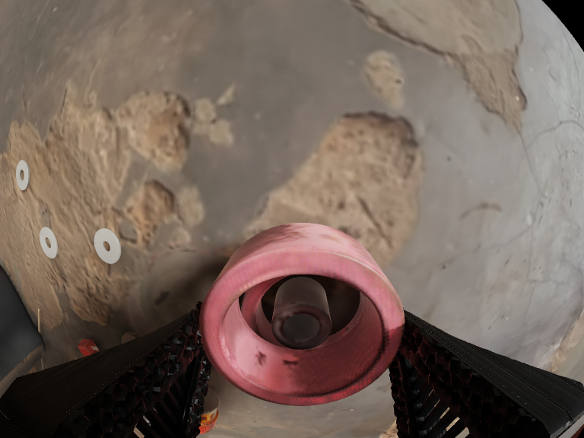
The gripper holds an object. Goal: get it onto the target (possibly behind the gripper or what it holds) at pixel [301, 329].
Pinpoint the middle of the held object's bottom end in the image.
(301,302)

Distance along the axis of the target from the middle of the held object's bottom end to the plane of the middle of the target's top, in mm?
3 mm

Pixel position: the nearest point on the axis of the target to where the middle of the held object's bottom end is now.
(301,332)

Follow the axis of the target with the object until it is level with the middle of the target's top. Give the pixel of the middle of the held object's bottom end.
(301,299)

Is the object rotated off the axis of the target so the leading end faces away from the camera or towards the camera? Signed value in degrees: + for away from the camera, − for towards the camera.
0

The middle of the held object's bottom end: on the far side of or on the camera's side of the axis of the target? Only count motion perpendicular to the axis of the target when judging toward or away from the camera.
Camera's side

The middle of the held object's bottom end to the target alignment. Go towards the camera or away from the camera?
Away
